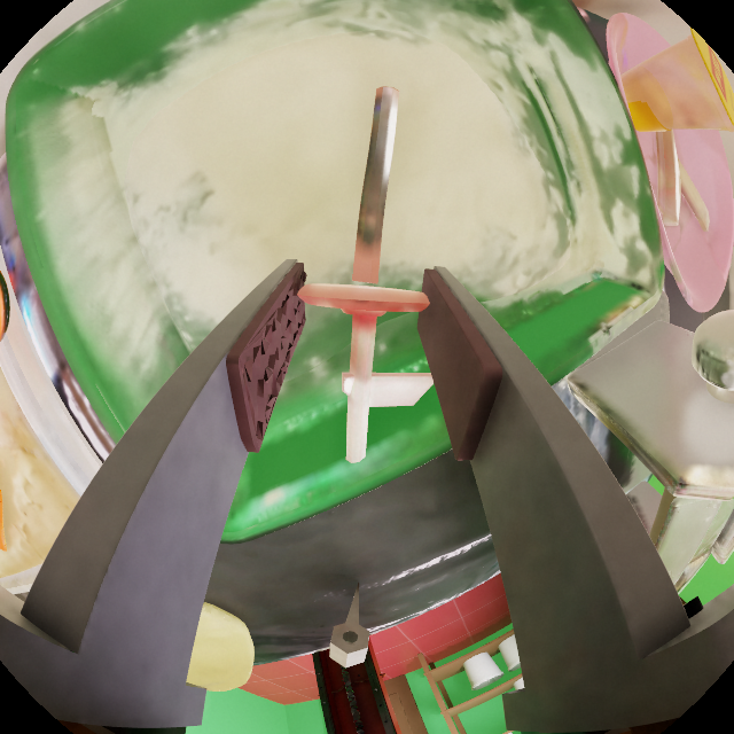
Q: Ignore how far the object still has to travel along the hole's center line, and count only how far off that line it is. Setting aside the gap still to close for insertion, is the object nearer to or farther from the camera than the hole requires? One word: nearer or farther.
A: farther

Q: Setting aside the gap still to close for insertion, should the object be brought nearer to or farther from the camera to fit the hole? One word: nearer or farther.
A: nearer

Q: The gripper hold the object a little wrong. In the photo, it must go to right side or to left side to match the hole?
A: Right side

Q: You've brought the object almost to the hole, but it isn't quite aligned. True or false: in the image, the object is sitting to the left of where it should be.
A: True
